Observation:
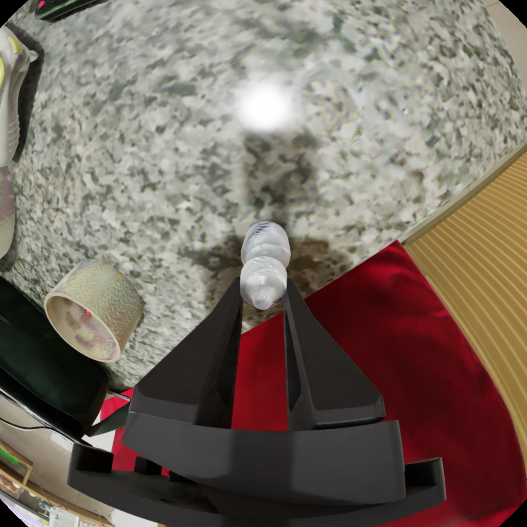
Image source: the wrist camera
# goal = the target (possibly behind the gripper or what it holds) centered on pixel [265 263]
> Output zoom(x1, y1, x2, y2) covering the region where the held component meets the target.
zoom(210, 200, 310, 300)
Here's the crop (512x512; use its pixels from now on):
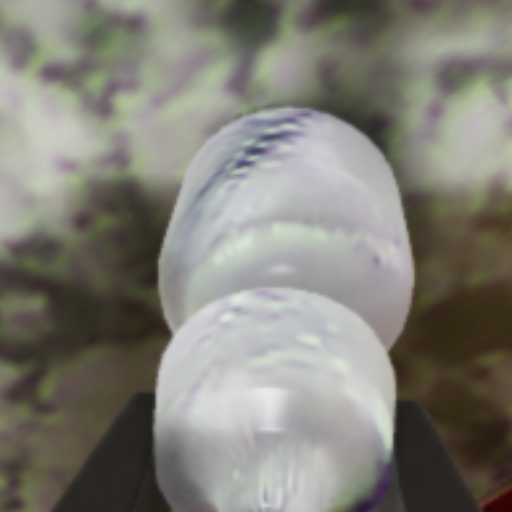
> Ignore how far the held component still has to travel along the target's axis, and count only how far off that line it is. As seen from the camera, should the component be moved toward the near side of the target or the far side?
far
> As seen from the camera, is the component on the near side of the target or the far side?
near
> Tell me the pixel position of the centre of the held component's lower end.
(276, 380)
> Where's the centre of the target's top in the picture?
(283, 326)
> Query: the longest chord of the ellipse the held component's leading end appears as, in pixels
234 px
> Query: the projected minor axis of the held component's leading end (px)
184 px
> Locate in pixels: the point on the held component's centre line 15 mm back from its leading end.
(271, 485)
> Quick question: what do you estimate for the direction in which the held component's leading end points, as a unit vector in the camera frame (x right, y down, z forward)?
[0.03, -0.58, 0.81]
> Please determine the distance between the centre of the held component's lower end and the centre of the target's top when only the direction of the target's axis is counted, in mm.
15.6 mm
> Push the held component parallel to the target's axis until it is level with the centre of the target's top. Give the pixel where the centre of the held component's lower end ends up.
(282, 297)
